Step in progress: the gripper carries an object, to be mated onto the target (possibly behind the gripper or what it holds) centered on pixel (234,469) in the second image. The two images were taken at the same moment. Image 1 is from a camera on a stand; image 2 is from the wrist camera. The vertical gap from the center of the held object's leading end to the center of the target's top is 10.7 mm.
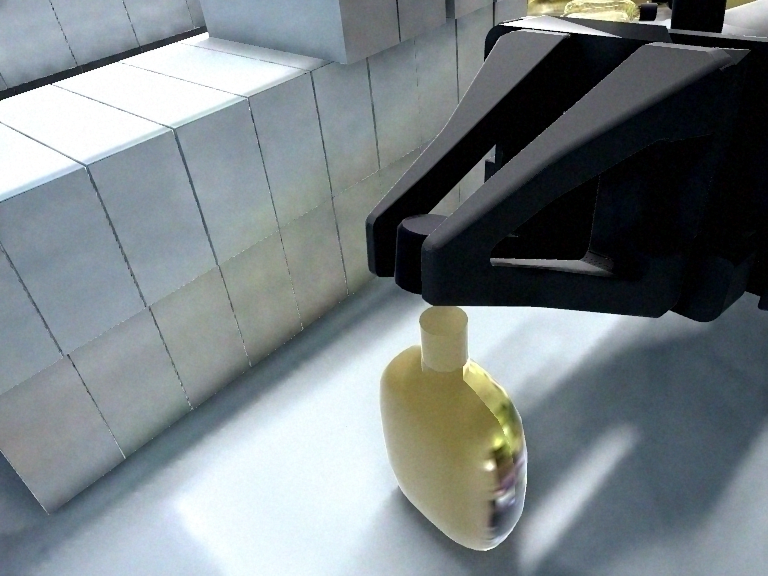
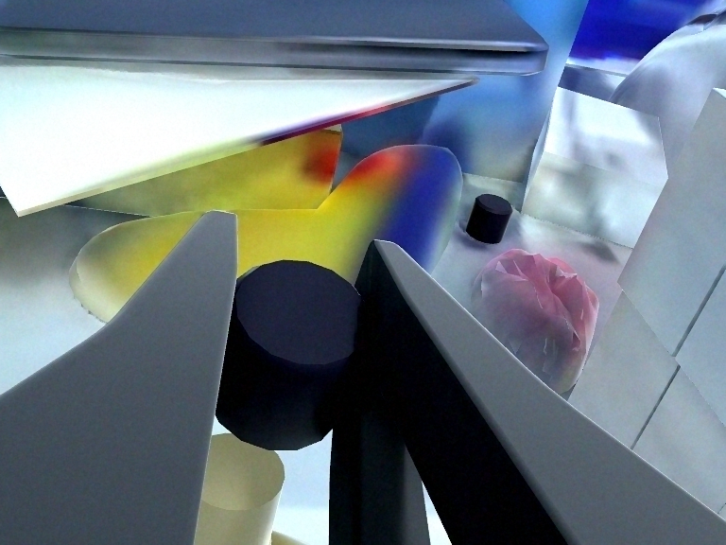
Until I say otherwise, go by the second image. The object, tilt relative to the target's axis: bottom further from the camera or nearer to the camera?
further
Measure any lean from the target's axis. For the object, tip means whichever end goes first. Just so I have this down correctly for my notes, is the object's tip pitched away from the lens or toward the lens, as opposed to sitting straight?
Away
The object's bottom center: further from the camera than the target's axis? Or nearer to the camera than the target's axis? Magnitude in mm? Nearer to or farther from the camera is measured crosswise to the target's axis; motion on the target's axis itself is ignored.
further, 2.0 mm
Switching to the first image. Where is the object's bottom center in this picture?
(427, 282)
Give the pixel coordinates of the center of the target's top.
(443, 319)
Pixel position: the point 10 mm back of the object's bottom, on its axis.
(430, 241)
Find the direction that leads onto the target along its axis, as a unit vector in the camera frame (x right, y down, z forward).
[0.10, 0.79, 0.61]
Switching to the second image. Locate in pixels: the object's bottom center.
(274, 392)
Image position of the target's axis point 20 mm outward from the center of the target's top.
(261, 330)
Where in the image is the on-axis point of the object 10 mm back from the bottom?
(294, 335)
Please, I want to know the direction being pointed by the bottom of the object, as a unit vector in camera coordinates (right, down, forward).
[-0.27, 0.67, 0.69]
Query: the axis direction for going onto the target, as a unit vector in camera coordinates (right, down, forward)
[-0.22, 0.82, 0.53]
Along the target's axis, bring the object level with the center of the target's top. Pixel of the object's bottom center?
(259, 461)
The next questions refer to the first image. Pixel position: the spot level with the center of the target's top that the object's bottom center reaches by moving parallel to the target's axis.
(429, 318)
